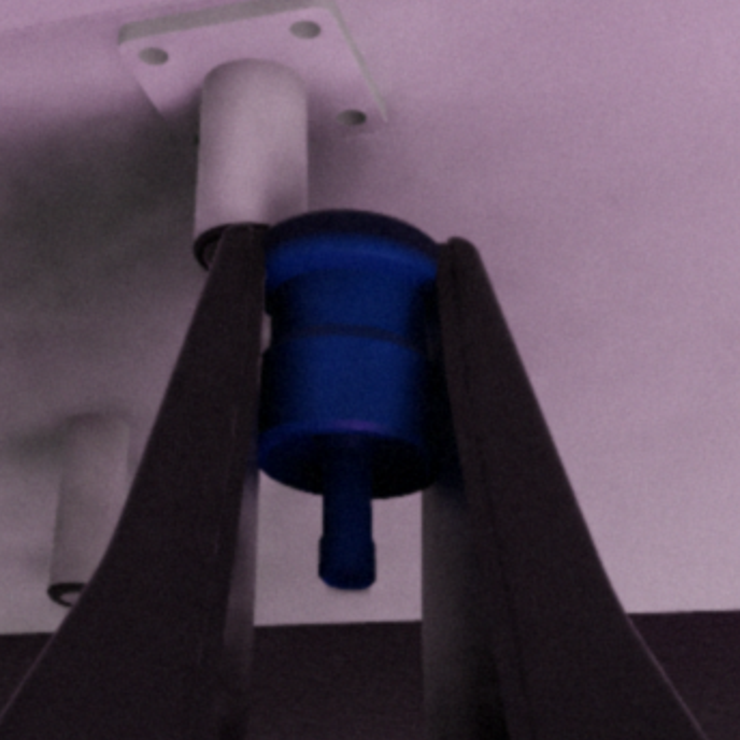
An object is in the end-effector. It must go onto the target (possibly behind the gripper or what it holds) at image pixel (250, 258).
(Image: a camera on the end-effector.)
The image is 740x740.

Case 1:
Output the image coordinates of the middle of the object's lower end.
(348, 255)
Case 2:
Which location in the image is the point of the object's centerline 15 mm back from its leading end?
(347, 471)
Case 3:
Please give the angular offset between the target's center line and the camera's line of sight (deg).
62
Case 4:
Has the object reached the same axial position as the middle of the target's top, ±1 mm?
yes
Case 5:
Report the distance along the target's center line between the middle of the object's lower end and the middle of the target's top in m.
0.001 m
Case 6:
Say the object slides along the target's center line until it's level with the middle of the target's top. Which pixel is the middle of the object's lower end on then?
(347, 248)
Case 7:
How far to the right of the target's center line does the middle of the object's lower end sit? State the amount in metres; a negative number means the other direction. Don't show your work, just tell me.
0.007
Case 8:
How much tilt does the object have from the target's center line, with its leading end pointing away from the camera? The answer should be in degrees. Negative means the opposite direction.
0
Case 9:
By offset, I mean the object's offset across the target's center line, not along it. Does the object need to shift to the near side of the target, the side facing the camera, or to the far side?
far
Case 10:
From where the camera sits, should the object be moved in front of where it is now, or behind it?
behind
